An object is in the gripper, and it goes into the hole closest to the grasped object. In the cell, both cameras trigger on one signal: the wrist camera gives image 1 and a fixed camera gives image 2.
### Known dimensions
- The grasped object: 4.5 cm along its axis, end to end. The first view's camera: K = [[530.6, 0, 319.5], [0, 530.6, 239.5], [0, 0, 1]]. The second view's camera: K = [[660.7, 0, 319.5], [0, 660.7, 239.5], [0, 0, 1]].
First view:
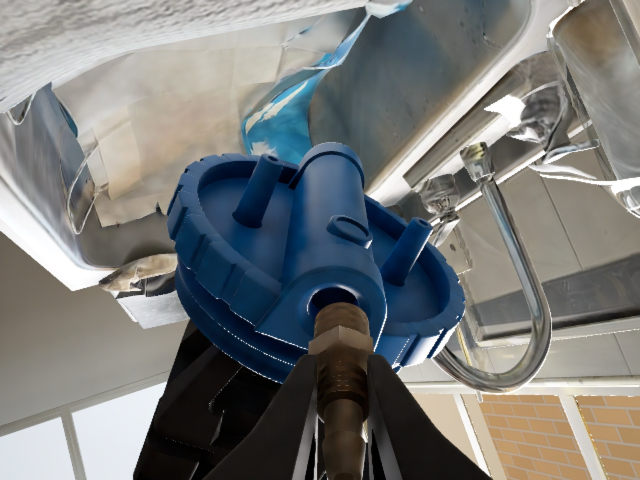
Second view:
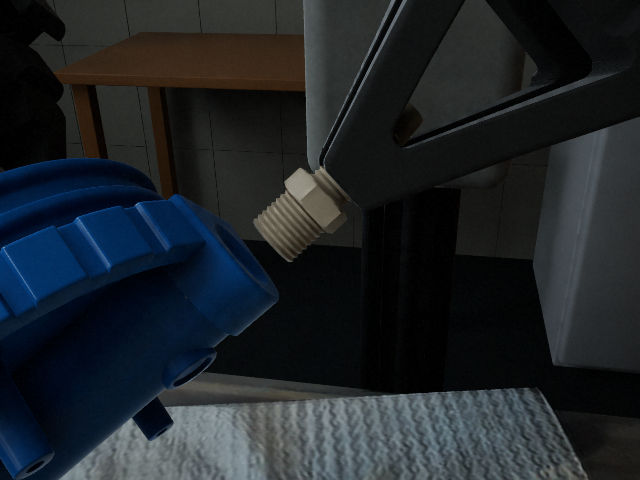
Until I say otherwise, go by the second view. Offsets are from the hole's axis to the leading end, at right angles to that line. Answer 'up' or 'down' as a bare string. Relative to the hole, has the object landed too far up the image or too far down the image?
down
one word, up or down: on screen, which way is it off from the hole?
down
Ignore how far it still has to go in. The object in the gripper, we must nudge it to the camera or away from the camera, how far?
Away from the camera, 1.6 mm.
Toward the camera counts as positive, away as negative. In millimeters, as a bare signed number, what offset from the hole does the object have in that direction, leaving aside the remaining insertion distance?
1.6
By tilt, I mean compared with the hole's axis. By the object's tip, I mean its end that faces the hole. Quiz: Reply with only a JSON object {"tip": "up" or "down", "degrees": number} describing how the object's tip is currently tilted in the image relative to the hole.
{"tip": "down", "degrees": 2}
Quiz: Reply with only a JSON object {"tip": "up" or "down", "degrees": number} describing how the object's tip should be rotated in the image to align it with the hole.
{"tip": "up", "degrees": 2}
